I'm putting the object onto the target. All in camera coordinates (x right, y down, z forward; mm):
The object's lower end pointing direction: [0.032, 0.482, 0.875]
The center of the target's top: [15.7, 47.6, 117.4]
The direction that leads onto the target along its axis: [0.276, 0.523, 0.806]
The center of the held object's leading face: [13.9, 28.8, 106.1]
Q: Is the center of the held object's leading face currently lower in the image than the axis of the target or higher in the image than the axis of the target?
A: Higher

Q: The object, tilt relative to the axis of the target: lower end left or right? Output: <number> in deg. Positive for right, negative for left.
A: -14

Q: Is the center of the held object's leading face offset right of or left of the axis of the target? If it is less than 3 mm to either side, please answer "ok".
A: Right

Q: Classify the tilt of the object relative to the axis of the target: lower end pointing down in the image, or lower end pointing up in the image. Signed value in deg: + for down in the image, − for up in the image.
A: -4
